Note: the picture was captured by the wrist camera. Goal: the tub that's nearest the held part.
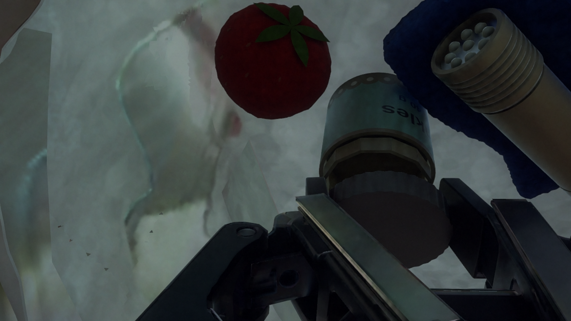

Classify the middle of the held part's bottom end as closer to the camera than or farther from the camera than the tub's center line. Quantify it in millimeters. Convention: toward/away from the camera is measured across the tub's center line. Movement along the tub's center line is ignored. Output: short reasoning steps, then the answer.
Leading end at [383, 214], tub at [375, 189]
Gap along the axis ≈ 8.4 mm
Pushed straight on, it lands at [383, 198]
Its miss has a component of 8.8 px farther from the camera
Scale that way ≈ 1.67 px/mm
Offset = 8.8 / 1.67 = 5.3 mm
So: 5.3 mm farther
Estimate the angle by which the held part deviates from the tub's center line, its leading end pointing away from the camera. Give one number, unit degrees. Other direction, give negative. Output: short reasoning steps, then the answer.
If it were straight, the held part would be seen about 51° from end-on
It's seen about 51° from end-on
Its back end leans 51 - 51 = 0°
So: 0
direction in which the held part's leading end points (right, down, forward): [0.15, -0.69, 0.71]
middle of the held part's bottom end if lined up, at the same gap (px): [375, 205]
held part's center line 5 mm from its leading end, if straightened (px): [383, 224]
